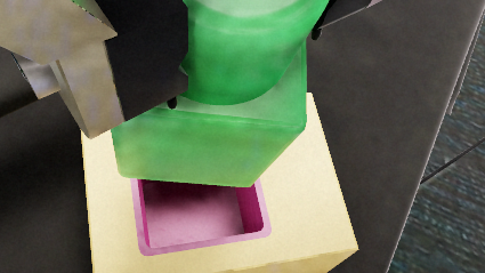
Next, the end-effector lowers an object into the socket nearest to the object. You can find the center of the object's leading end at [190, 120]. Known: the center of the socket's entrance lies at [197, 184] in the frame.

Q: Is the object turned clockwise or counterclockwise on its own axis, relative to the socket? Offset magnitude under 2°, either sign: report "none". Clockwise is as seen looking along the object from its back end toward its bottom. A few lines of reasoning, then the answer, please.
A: Across its bottom, its midline runs from [122, 113] to [254, 127]
Matched to the socket, that would run from [122, 125] to [253, 115]
So it's rolled about 11° clockwise
=> Clockwise
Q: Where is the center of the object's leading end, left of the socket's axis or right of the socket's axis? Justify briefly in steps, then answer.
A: Bottom at [190, 120], socket at [197, 184]
Gap along the axis ≈ 30.4 mm
Pushed straight in, it lands at [189, 175]
Its miss has a component of 8.5 px left
Scale that way ≈ 3.35 px/mm
Offset = 8.5 / 3.35 = 2.5 mm
=> Left
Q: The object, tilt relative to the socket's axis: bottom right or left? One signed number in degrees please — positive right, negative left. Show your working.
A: Bottom at [190, 120]
30 mm back along its center line: [209, 51]
If it were straight, that would be at [192, 26]
The difference has a component of 17.8 px right
At about 5.87 px/mm, that's 17.8 / 5.87 = 3.0 mm
Its back end leans asin(3.0 / 30) = 6° that way, so its bottom points left
=> -6
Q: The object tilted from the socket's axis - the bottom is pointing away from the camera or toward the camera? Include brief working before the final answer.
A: Bottom at [190, 120]
30 mm back along its center line: [209, 51]
If it were straight, that would be at [192, 26]
The difference has a component of 22.0 px toward the camera
At about 4.63 px/mm, that's 22.0 / 4.63 = 4.8 mm
Its back end leans asin(4.8 / 30) = 9° that way, so its bottom points away from the camera
=> Away
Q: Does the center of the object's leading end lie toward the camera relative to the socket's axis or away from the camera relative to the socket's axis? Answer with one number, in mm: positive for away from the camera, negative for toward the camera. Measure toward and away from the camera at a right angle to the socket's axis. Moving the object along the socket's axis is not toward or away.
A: 3.0
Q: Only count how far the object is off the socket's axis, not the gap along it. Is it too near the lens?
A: No
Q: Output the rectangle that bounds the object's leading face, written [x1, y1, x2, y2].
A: [116, 51, 255, 189]
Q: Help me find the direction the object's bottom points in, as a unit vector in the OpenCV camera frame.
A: [-0.21, 0.20, 0.96]
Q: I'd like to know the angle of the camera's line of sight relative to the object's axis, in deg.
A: 23
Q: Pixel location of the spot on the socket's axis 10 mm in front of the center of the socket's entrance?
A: [198, 170]
